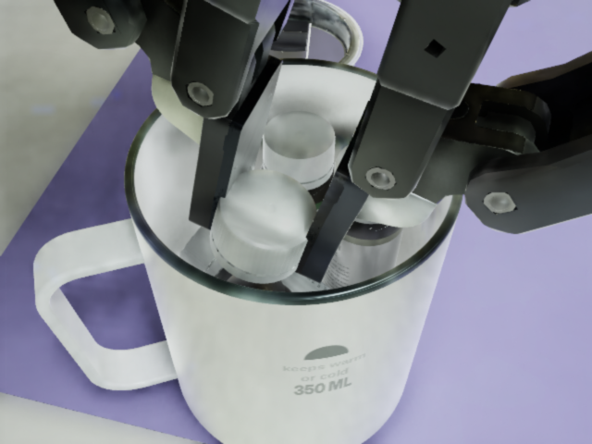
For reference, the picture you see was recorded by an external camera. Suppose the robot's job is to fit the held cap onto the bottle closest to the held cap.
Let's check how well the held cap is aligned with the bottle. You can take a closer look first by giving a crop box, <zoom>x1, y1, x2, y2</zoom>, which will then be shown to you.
<zoom>170, 170, 370, 370</zoom>
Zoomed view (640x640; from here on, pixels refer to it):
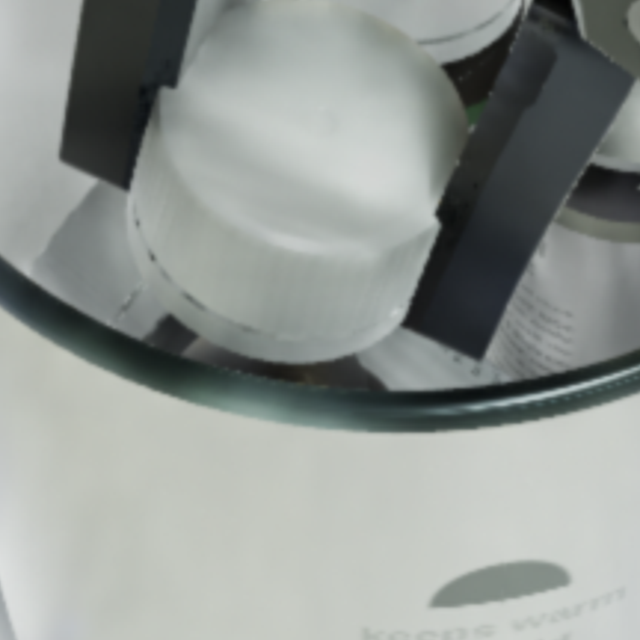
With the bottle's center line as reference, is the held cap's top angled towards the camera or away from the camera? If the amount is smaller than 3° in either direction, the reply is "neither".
Towards
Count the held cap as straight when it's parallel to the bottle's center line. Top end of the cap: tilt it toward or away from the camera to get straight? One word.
away
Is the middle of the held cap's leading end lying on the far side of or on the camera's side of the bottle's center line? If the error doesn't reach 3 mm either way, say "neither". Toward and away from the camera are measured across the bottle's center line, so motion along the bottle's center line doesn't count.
neither
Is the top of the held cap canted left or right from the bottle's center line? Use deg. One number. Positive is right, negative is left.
+13
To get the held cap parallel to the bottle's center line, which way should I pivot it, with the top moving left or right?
Left
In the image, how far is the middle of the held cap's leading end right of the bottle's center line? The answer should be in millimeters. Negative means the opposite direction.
+2
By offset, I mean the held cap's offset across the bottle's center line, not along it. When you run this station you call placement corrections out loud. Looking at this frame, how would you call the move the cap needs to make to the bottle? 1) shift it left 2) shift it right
1
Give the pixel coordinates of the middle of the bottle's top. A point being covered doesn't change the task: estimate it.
[266, 397]
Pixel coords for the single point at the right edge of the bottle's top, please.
[369, 389]
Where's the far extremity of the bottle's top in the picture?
[261, 313]
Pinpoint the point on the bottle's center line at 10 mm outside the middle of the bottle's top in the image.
[261, 322]
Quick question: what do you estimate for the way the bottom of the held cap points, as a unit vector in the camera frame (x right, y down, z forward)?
[-0.24, 0.57, 0.79]
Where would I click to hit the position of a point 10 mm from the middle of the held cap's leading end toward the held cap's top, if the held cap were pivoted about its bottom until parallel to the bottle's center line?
[274, 137]
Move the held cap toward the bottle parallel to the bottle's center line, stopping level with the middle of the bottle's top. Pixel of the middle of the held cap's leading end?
[289, 399]
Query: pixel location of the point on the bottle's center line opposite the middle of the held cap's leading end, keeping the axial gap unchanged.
[254, 228]
